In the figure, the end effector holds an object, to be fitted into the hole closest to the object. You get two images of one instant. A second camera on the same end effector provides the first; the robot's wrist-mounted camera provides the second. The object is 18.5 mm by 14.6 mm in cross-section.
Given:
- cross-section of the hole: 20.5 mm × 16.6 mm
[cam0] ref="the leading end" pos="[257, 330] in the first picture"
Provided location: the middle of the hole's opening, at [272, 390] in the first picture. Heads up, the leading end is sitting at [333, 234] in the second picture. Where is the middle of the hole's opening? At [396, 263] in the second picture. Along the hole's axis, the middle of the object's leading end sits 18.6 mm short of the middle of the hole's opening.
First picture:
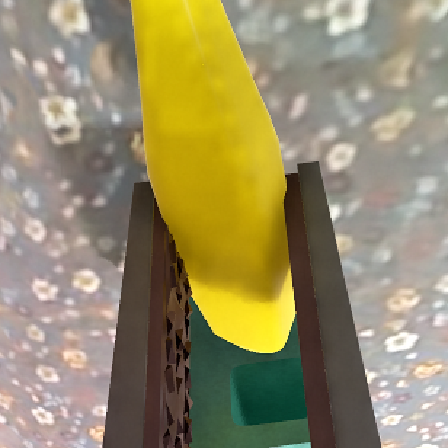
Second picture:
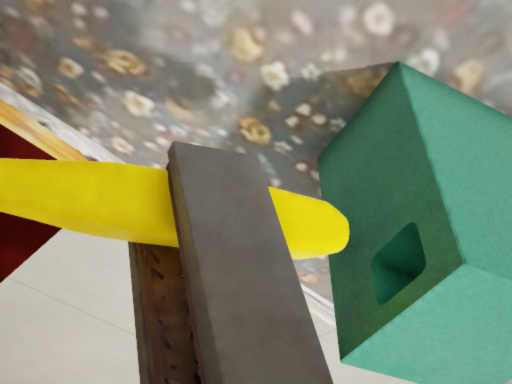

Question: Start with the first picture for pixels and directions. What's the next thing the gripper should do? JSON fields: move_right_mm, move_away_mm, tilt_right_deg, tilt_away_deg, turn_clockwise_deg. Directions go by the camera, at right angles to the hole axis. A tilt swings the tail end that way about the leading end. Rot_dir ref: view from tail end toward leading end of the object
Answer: {"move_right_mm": 0.8, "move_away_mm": -3.9, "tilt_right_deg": 1, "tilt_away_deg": 13, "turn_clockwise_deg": -26}
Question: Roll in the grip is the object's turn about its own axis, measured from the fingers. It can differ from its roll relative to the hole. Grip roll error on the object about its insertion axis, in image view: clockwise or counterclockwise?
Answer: clockwise
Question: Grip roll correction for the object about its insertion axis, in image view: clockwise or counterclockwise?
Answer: counterclockwise
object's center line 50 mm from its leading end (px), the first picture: [224, 197]
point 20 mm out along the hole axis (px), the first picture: [262, 339]
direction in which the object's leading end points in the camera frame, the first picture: [0.13, 0.62, 0.78]
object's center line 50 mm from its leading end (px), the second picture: [149, 206]
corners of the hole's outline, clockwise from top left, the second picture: [369, 259], [414, 217], [428, 268], [378, 309]
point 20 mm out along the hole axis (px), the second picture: [332, 241]
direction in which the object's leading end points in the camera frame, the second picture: [0.87, 0.16, 0.47]
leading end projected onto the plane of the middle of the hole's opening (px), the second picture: [391, 254]
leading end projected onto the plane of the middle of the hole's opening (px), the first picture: [266, 376]
